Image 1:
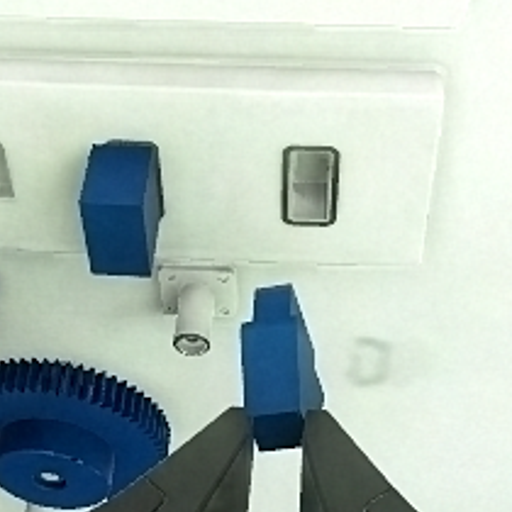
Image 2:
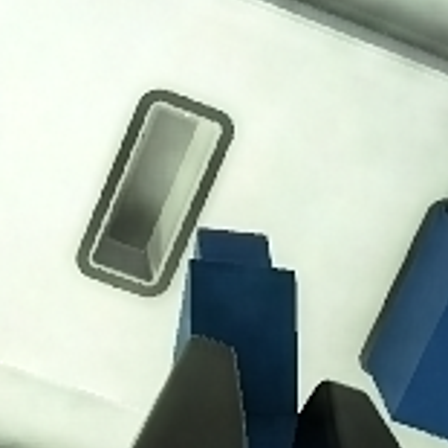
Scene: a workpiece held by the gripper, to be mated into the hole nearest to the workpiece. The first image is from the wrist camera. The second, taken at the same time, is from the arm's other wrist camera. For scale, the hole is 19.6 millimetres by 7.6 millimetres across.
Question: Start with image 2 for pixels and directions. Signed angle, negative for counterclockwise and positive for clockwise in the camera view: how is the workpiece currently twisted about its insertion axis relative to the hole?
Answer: -15°

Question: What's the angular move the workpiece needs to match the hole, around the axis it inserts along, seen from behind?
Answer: 15 degrees clockwise

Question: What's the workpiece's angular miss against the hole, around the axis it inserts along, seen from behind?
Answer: 15 degrees counterclockwise

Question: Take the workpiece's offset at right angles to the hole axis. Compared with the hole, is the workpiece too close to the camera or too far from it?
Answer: Too far

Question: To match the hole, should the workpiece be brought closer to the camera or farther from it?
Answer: Closer

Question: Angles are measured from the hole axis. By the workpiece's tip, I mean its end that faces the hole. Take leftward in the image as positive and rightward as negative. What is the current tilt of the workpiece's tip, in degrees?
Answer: -5°

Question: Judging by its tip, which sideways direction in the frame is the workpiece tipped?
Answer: Right

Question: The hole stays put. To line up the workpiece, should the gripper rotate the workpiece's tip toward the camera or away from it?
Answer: Rotate the tip 6° away from the camera.

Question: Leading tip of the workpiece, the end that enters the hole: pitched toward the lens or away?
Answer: Toward the lens

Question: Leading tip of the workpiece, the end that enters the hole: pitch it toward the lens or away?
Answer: Away

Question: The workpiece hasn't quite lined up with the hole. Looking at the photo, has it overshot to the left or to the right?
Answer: It has overshot to the right.

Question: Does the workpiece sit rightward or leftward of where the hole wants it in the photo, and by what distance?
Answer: Rightward, 2.9 mm

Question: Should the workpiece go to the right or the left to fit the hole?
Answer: It should go to the left.
